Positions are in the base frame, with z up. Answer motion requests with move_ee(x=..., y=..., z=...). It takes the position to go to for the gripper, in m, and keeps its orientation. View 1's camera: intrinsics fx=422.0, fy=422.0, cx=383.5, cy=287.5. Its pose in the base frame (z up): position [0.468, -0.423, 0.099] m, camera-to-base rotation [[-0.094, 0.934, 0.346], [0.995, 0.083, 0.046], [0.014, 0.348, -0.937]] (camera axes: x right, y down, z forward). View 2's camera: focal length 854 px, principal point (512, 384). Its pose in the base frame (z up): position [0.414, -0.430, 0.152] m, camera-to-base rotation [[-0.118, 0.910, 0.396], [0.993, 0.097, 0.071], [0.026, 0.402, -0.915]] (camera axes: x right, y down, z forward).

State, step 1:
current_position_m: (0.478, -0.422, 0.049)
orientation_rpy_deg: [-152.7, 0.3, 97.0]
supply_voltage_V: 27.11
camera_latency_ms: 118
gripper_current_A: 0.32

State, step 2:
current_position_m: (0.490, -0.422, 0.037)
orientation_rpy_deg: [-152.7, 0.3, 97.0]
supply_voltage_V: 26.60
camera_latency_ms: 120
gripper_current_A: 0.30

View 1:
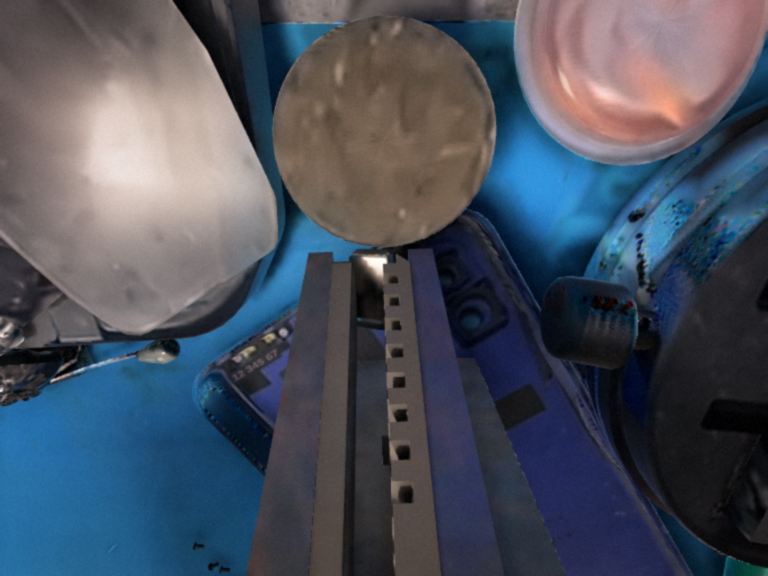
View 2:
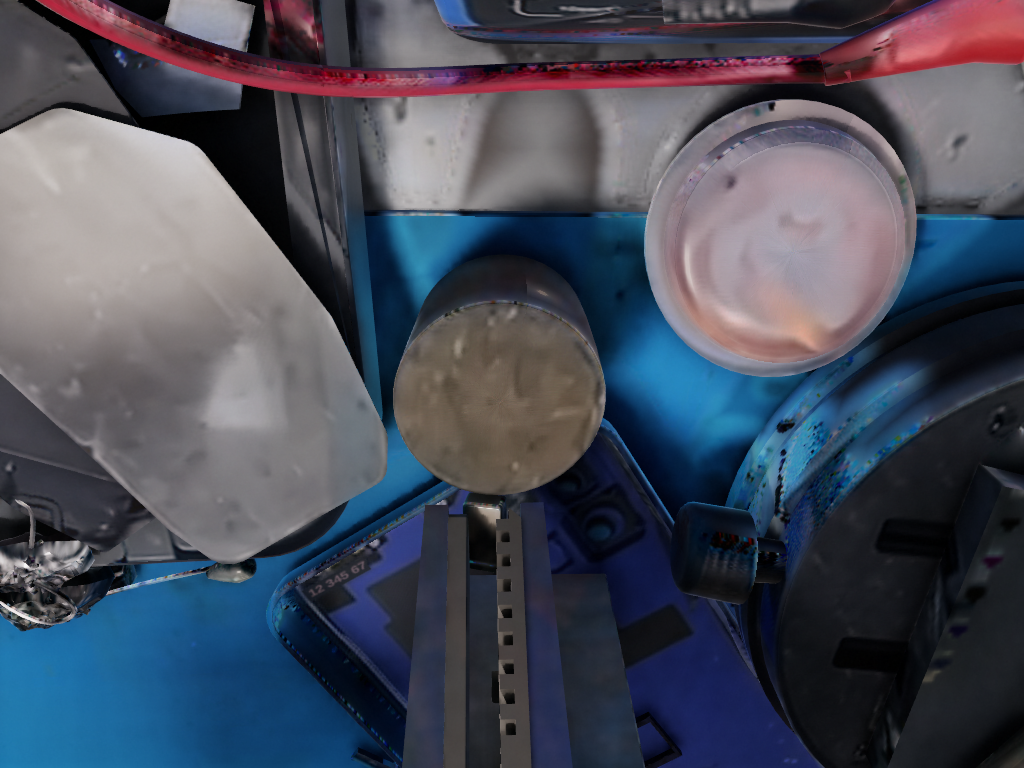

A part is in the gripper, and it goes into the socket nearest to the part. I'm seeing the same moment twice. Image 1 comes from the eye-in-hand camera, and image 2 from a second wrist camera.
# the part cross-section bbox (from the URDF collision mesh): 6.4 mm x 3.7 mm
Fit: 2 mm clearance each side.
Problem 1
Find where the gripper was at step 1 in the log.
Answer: (0.478, -0.422, 0.049)
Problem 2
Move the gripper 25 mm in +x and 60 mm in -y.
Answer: move_ee(x=0.515, y=-0.482, z=0.037)
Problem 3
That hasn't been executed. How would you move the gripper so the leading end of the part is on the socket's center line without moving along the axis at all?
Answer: move_ee(x=0.489, y=-0.416, z=0.039)
